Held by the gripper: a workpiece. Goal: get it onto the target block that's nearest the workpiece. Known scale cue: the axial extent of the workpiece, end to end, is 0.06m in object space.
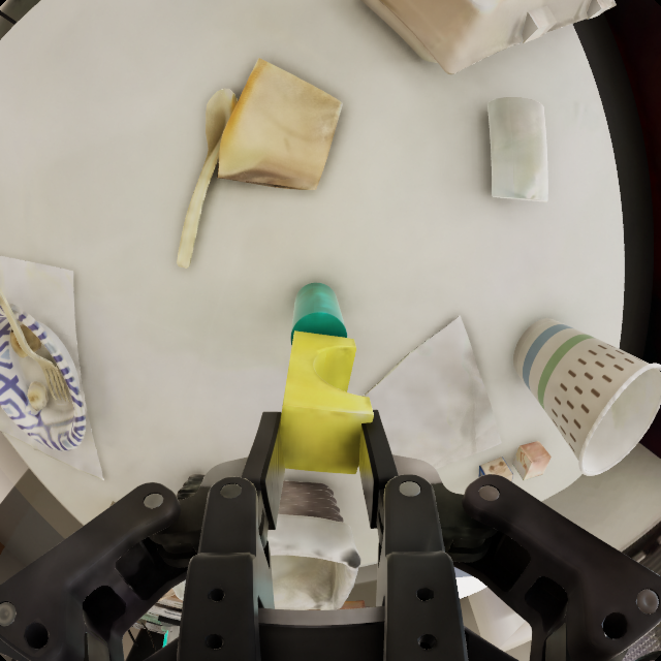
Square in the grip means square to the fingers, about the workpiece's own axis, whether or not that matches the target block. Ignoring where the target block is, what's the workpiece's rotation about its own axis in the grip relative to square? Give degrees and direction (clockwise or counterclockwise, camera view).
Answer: 10° clockwise
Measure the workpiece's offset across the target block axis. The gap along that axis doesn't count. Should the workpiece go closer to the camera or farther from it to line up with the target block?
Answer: Closer
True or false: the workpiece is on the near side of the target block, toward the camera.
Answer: False
